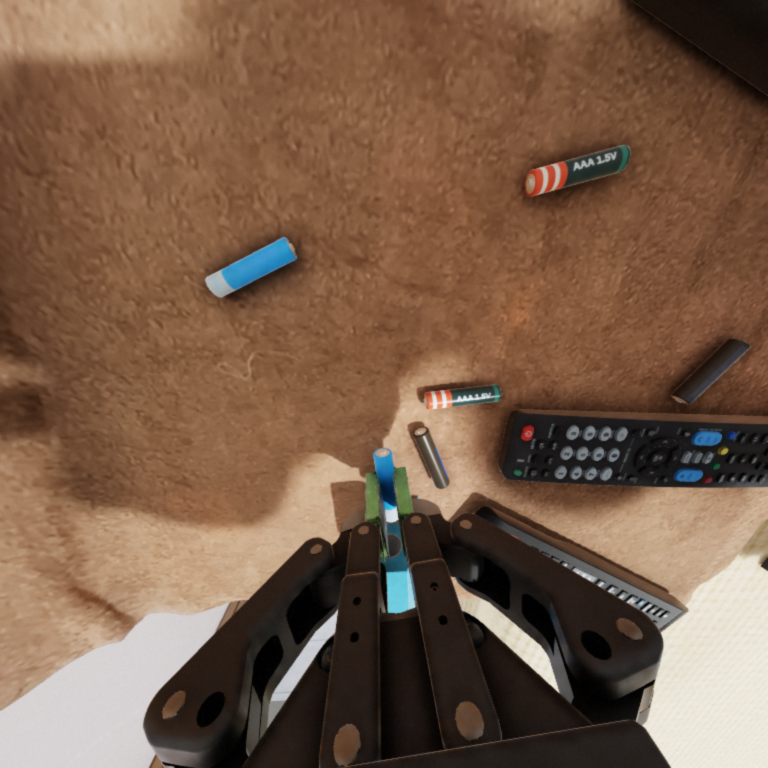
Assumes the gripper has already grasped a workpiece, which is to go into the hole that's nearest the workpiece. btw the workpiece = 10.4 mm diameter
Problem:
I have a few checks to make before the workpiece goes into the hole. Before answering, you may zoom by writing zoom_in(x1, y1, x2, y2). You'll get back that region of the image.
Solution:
zoom_in(310, 430, 450, 570)
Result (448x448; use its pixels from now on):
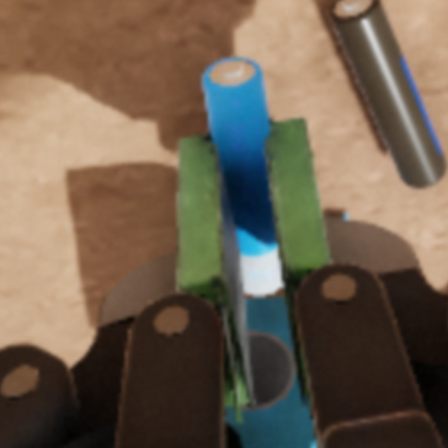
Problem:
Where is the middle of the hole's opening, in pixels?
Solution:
[251, 369]
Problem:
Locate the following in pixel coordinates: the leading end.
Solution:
[262, 274]
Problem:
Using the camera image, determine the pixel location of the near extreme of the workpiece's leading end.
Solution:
[263, 297]
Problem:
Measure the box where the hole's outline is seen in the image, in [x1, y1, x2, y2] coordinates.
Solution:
[212, 335, 291, 406]
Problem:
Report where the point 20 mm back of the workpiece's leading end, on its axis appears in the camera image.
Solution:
[248, 185]
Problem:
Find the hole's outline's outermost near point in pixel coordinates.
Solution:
[254, 406]
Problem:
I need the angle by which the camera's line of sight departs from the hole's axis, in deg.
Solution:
40°
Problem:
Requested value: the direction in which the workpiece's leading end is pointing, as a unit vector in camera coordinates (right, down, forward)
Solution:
[0.13, 0.94, 0.30]
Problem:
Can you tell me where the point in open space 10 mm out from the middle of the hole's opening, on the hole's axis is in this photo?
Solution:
[248, 326]
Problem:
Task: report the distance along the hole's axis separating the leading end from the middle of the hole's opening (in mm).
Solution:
10.8 mm
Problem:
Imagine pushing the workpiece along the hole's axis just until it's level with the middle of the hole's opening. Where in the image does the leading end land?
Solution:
[264, 319]
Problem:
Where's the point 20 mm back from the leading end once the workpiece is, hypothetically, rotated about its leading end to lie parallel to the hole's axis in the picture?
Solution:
[256, 186]
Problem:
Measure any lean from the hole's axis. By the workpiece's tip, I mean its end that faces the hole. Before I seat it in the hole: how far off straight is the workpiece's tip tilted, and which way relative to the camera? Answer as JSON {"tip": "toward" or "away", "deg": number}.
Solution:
{"tip": "toward", "deg": 2}
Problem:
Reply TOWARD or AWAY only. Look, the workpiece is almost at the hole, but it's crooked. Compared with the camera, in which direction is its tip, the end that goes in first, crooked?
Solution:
TOWARD
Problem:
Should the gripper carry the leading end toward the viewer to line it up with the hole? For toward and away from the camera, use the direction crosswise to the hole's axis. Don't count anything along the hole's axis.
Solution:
yes
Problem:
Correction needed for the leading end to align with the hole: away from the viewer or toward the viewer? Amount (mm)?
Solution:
toward, 10.3 mm
